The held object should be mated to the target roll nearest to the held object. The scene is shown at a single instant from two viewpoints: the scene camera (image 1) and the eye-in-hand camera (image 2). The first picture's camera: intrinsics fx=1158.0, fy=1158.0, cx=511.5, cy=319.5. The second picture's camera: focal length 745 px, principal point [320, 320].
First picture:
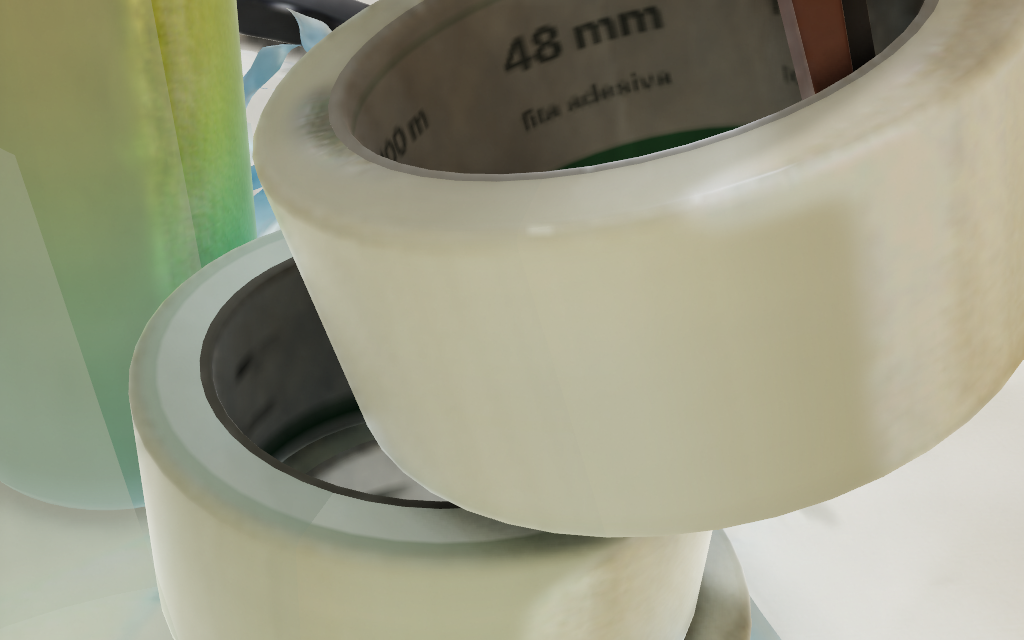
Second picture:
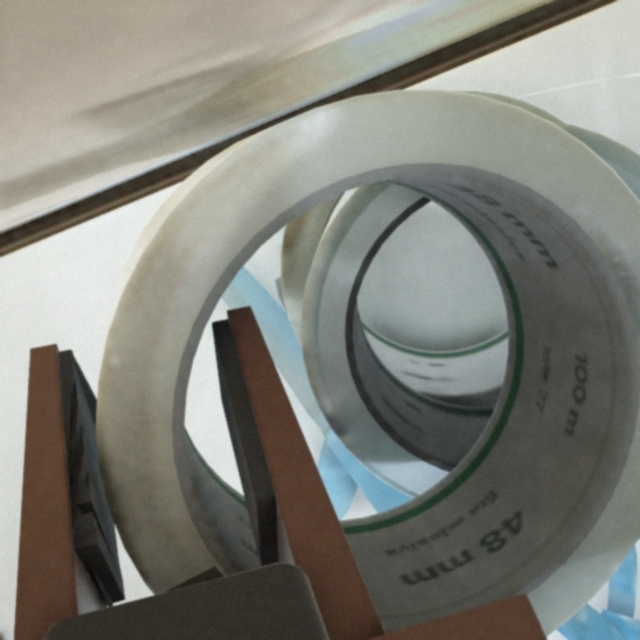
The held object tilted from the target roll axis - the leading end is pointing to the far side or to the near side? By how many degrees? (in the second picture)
Far side, 1 degree

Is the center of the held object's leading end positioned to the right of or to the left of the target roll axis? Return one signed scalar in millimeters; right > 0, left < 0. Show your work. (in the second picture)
Leading end at [349, 356], target roll at [506, 334]
Gap along the axis ≈ 20.2 mm
Pushed straight on, it lands at [351, 330]
Its miss has a component of 149.9 px left
Scale that way ≈ 3.97 px/mm
Offset = 149.9 / 3.97 = 37.8 mm
=> -37.8

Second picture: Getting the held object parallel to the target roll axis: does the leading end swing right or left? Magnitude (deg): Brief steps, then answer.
Leading end at [349, 356]
30 mm back along its center line: [392, 390]
If it were straight, that would be at [344, 406]
The difference has a component of 49.8 px right
At about 5.21 px/mm, that's 49.8 / 5.21 = 9.6 mm
Its rear end leans asin(9.6 / 30) = 19° that way, so its leading end points left
=> Right, 19 degrees

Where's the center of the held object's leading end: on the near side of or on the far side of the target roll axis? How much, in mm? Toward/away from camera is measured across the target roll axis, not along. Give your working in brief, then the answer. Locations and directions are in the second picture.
The second picture: leading end at [349, 356], target roll at [506, 334]
The first picture: leading end at [678, 290], target roll at [440, 347]
Let g be the gap along the axis, d the offset away from the second picture's camera, and s the offset to the right in the second picture
s ≈ -37.7 mm
In the second picture it looks -12.9 mm out along the axis: 0.34 g + 0.9 d + 0.27 s = -12.9
In the first picture it looks 10.3 mm out along the axis: 0.82 g + 0.58 d = 10.3
Solving: g = 20.1 mm, d = -10.6 mm
=> Near side, 10.6 mm

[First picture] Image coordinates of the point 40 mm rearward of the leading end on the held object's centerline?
[628, 62]

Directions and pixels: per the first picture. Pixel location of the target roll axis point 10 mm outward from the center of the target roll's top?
[442, 299]

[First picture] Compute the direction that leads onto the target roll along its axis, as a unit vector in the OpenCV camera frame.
[-0.06, 0.83, 0.55]

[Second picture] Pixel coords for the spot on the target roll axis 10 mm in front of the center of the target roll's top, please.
[513, 346]

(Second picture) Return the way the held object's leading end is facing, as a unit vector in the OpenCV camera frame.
[-0.24, -0.17, 0.96]

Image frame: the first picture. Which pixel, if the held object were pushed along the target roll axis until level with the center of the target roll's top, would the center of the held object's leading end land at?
[661, 391]

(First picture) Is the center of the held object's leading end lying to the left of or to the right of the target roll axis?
Right

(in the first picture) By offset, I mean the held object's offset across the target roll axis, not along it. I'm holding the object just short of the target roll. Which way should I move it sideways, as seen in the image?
Left.
